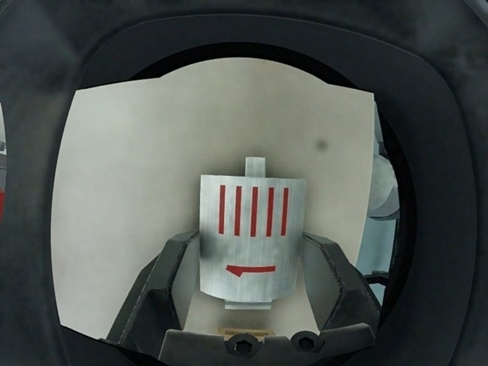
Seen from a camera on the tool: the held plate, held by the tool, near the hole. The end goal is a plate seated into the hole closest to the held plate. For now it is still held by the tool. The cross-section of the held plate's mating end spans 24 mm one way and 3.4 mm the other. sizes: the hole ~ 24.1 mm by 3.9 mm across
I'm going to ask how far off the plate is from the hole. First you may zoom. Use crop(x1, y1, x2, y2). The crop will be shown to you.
crop(70, 76, 360, 366)
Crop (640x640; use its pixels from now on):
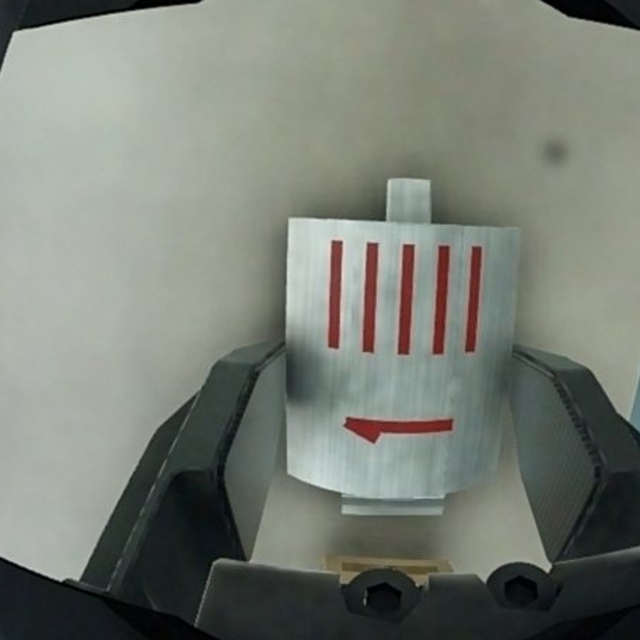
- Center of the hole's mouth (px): [390, 569]
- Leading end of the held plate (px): [392, 511]
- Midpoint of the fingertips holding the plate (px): [398, 352]
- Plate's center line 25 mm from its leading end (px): [397, 421]
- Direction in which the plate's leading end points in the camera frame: [-0.04, 1.00, 0.03]
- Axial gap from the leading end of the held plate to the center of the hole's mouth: 17.3 mm
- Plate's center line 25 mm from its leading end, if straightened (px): [408, 417]
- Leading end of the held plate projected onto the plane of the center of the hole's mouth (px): [381, 567]
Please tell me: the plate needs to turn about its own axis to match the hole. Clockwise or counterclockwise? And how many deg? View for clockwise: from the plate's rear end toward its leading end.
4 degrees counterclockwise
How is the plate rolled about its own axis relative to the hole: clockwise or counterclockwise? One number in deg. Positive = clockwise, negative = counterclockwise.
4
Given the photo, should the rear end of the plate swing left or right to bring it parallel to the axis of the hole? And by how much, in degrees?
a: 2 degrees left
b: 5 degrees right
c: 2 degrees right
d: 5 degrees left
b
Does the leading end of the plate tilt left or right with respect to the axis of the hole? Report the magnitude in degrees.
5 degrees right
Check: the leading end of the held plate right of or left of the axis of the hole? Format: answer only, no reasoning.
Left
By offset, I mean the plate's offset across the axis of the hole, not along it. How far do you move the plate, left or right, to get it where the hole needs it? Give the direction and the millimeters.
2.4 mm right
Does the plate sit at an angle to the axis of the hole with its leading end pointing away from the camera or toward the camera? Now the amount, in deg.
8 degrees away
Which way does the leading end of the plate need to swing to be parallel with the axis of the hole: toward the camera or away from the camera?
Toward
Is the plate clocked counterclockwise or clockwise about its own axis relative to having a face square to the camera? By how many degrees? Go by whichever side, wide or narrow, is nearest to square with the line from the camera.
5 degrees counterclockwise
